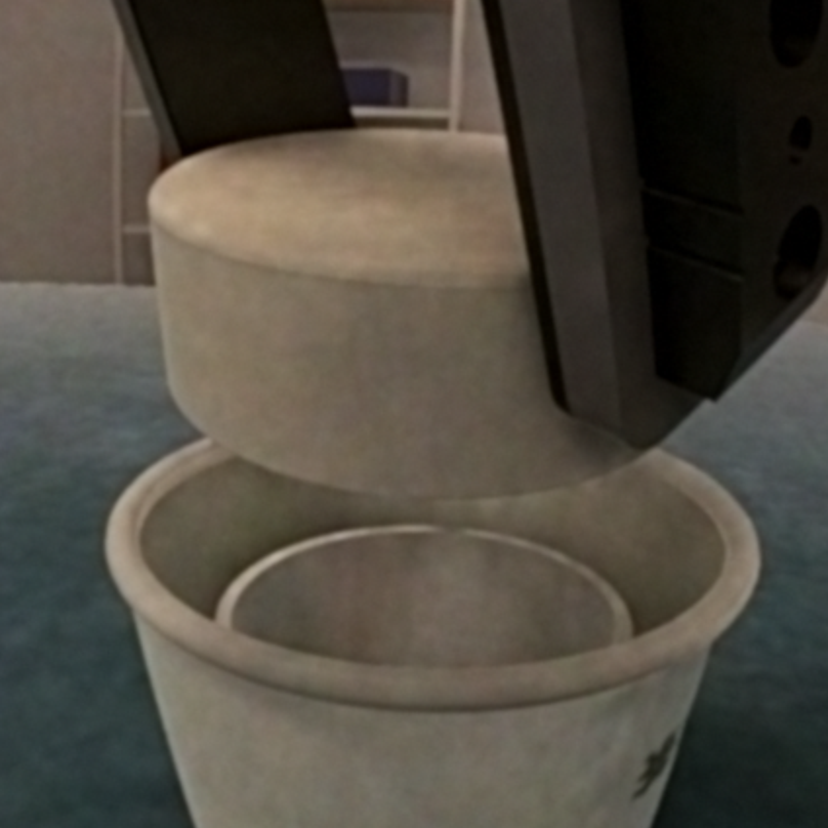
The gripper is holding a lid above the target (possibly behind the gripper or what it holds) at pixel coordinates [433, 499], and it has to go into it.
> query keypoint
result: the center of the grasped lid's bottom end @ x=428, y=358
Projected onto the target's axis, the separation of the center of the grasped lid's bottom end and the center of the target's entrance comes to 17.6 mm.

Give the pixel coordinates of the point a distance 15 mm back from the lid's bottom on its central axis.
x=435, y=217

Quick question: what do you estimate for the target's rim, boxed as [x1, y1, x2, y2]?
[133, 410, 727, 666]

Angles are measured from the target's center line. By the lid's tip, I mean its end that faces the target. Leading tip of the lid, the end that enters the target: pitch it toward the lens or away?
Toward the lens

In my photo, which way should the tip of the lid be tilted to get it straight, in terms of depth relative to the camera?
Toward the camera

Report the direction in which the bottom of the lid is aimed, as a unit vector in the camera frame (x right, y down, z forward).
[-0.07, 0.91, 0.41]

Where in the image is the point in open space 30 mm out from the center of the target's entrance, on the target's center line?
x=441, y=234

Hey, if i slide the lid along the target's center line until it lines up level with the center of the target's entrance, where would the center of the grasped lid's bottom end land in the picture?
x=424, y=515

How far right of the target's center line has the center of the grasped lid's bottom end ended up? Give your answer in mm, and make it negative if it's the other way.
-1.0

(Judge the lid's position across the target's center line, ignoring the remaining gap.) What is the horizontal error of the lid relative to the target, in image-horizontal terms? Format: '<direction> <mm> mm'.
left 1.0 mm

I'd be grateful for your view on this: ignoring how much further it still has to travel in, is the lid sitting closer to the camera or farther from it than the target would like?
closer

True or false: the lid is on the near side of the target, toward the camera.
True

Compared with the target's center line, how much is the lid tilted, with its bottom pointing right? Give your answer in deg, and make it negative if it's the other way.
-1
